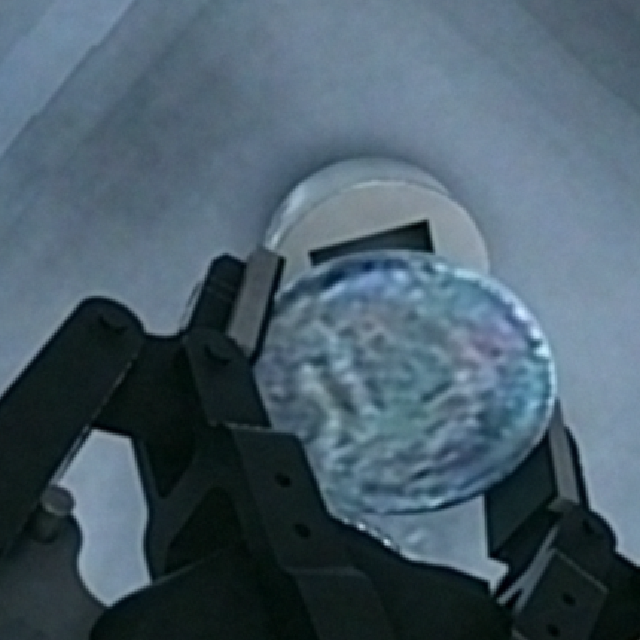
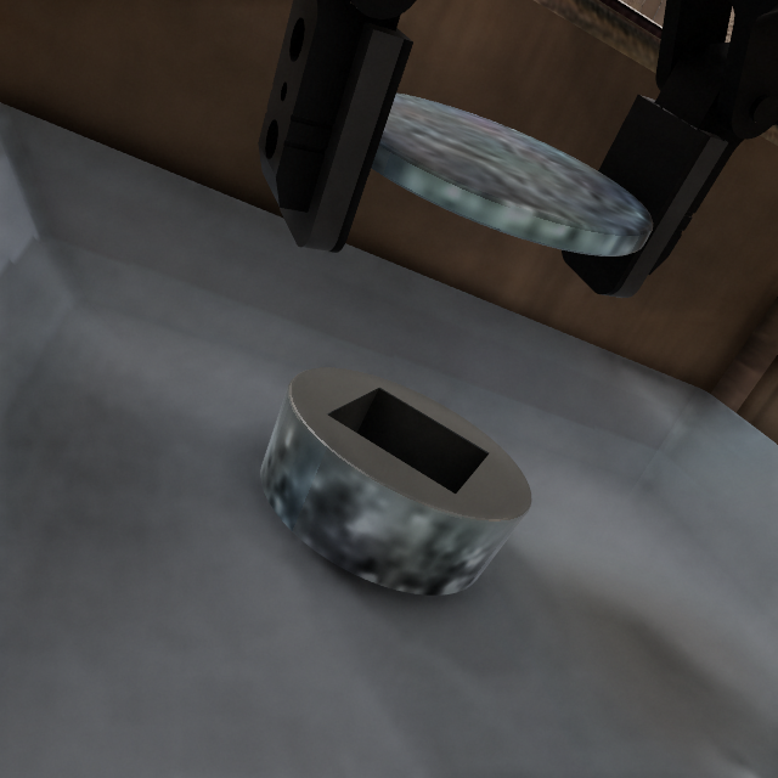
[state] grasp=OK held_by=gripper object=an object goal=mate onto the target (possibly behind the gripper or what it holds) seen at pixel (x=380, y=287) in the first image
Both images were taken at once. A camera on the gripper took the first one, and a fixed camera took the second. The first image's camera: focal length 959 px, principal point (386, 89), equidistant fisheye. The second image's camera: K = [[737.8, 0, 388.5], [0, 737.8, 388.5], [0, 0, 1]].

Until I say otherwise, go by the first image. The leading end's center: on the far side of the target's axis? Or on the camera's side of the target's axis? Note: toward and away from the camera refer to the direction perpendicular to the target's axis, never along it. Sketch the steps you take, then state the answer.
The first image: leading end at (394, 387), target at (380, 287)
The second image: leading end at (488, 177), target at (413, 434)
Let g be the gap along the axis, d the offset away from the first image's camera, and s the offset to the right in the first image
s ≈ -5.6 mm
In the first image it looks 20.0 mm out along the axis: 0.51 g + 0.86 d + 0.02 s = 20.0
In the second image it looks 51.3 mm out along the axis: 0.93 g - 0.01 d + 0.36 s = 51.3
Solving: g = 57.2 mm, d = -10.5 mm
Answer: camera's side

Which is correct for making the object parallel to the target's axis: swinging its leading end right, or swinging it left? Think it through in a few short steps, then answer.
Leading end at (394, 387)
10 mm back along its center line: (394, 416)
If it were straight, that would be at (405, 415)
The difference has a component of 10.8 px left
At about 5.13 px/mm, that's 10.8 / 5.13 = 2.1 mm
Its tail end leans asin(2.1 / 10) = 12° that way, so its leading end points right
Answer: left
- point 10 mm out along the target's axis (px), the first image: (388, 306)
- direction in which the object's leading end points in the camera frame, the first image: [0.01, -0.31, 0.95]
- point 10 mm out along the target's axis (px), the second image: (433, 397)
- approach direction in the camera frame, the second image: [-0.42, 0.85, 0.32]
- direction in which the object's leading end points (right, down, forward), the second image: [-0.32, 0.80, 0.51]
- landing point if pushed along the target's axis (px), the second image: (367, 420)
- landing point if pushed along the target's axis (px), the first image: (348, 263)
